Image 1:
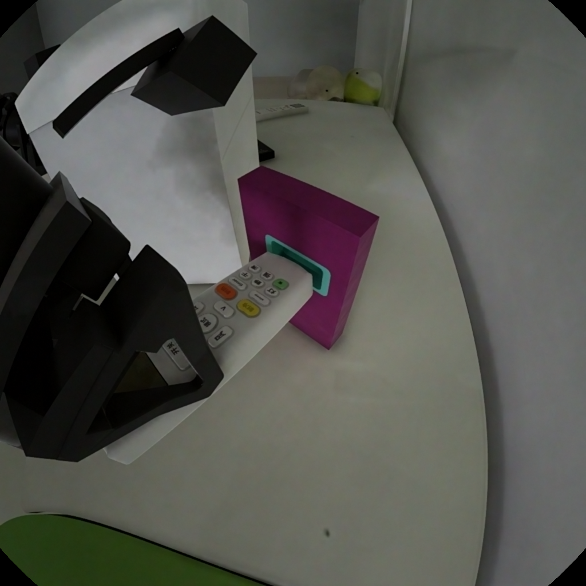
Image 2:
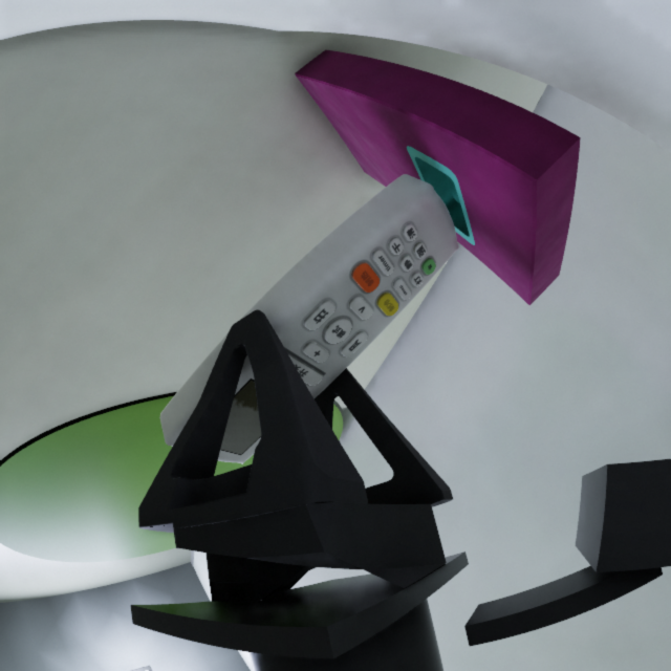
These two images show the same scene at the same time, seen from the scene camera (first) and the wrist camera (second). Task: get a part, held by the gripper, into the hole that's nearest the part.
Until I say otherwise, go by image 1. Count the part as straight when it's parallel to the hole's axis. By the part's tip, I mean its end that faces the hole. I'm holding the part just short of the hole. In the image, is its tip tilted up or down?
Down
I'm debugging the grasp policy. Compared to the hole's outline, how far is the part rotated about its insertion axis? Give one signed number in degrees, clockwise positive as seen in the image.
-9°
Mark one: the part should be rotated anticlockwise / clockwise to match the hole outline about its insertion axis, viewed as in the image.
clockwise
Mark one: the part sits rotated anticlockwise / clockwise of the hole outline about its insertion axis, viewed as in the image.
anticlockwise
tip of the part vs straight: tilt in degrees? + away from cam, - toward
+2°
